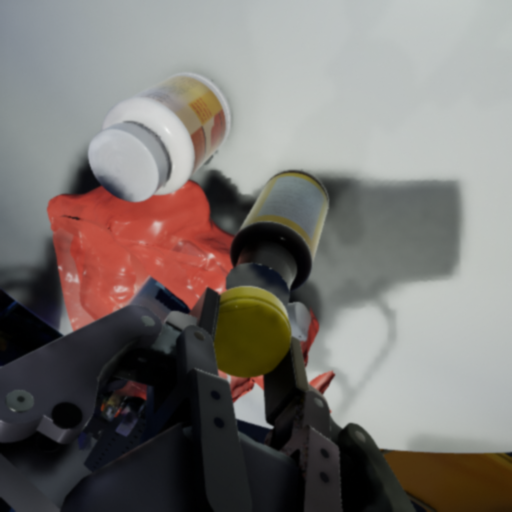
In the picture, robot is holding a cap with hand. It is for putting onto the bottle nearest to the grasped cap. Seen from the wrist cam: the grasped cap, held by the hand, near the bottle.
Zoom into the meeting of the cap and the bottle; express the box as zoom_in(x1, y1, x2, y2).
zoom_in(170, 210, 350, 390)
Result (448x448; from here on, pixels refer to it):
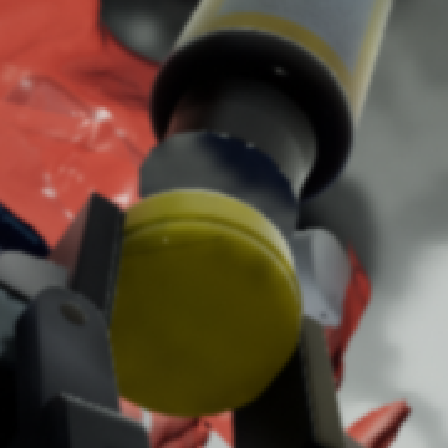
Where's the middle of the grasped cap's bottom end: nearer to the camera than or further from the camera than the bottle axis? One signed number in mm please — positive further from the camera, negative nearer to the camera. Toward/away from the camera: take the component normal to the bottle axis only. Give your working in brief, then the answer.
Leading end at (190, 283), bottle at (216, 200)
Gap along the axis ≈ 28.8 mm
Pushed straight on, it lands at (230, 187)
Its miss has a component of 17.0 px nearer to the camera
Scale that way ≈ 3.44 px/mm
Offset = 17.0 / 3.44 = 4.9 mm
So: -4.9
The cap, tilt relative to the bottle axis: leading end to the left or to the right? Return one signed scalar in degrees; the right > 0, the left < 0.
-11
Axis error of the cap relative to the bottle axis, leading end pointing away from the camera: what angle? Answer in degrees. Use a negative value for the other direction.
19
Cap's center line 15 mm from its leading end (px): (188, 329)
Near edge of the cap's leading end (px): (221, 193)
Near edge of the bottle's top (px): (241, 140)
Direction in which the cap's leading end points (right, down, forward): [0.00, -0.37, 0.93]
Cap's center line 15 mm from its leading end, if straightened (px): (165, 343)
